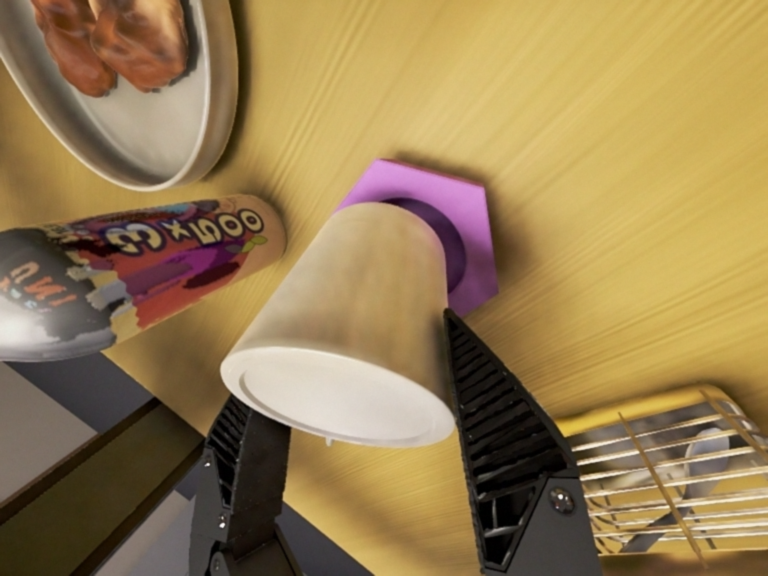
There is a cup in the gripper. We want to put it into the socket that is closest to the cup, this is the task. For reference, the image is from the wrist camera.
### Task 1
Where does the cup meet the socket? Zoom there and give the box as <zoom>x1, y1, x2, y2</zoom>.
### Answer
<zoom>190, 110, 540, 460</zoom>
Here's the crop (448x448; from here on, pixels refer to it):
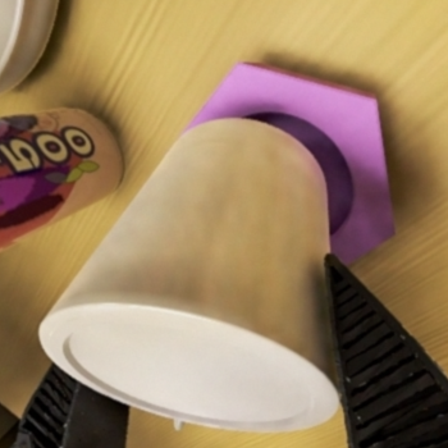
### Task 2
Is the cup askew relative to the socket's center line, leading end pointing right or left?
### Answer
left
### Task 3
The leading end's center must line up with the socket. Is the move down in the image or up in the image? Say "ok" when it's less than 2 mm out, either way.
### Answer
down
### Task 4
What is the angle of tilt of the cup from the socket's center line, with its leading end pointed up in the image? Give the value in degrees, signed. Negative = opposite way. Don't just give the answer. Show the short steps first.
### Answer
Leading end at [244, 190]
50 mm back along its center line: [222, 274]
If it were straight, that would be at [199, 236]
The difference has a component of 39.7 px down in the image
At about 2.35 px/mm, that's 39.7 / 2.35 = 16.9 mm
Its tail end leans asin(16.9 / 50) = 20° that way, so its leading end points up in the image
Answer: 20
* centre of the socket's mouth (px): [272, 193]
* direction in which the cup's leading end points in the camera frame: [0.16, -0.71, 0.69]
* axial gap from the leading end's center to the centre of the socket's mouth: 13.3 mm
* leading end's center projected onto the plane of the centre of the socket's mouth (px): [252, 182]
